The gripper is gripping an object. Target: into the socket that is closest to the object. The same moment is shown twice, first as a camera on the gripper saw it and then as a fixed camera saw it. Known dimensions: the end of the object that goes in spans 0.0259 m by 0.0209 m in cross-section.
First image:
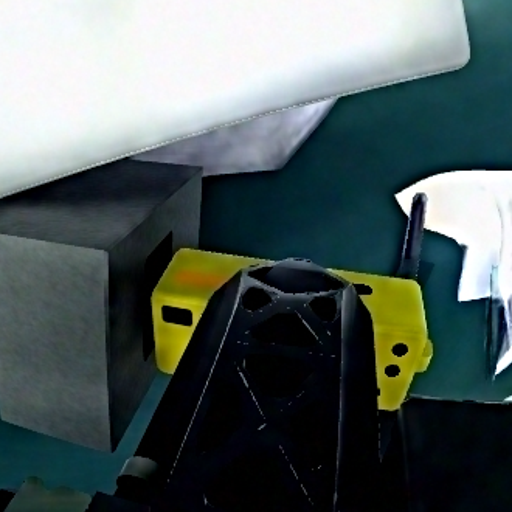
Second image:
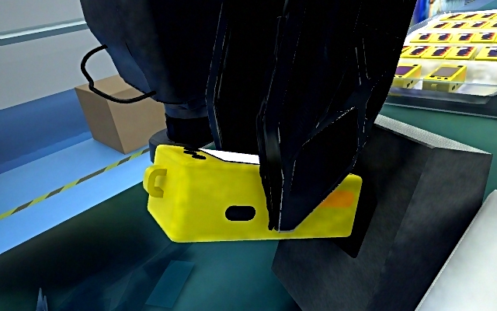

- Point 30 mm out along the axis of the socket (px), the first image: (275, 313)
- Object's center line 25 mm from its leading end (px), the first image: (265, 326)
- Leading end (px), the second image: (331, 196)
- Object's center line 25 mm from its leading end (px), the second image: (273, 193)

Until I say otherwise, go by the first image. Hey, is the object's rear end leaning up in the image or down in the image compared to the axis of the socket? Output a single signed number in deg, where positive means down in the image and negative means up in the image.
1

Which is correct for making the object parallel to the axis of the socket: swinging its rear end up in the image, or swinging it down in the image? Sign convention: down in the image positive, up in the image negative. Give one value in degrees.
-1
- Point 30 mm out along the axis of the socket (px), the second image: (266, 210)
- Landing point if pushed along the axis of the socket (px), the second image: (338, 196)

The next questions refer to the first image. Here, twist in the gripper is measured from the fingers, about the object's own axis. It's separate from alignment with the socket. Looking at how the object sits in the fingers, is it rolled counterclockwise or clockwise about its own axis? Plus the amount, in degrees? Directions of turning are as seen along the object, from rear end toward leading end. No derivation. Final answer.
7° counterclockwise
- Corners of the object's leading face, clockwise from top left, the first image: (176, 245), (179, 322), (155, 372), (148, 292)
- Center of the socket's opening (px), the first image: (158, 294)
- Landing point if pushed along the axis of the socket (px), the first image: (153, 307)

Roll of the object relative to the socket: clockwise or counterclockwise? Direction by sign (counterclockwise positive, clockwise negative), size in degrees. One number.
11
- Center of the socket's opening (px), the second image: (337, 209)

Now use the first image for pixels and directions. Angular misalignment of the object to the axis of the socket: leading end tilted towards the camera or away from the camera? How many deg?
2° away

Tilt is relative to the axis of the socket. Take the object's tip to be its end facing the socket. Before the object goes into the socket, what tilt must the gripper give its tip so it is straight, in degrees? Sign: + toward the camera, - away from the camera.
+2°
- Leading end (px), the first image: (165, 309)
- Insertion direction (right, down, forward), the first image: [-0.97, -0.13, 0.21]
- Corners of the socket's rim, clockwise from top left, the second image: (322, 163), (379, 199), (354, 262), (305, 217)
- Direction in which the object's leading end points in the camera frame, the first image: [-0.96, -0.13, 0.25]

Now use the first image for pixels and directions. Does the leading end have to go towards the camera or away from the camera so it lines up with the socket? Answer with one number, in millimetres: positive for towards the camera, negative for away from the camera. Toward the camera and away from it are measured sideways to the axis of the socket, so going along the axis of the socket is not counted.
-3.1

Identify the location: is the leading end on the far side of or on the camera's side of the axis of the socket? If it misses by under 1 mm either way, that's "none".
Camera's side
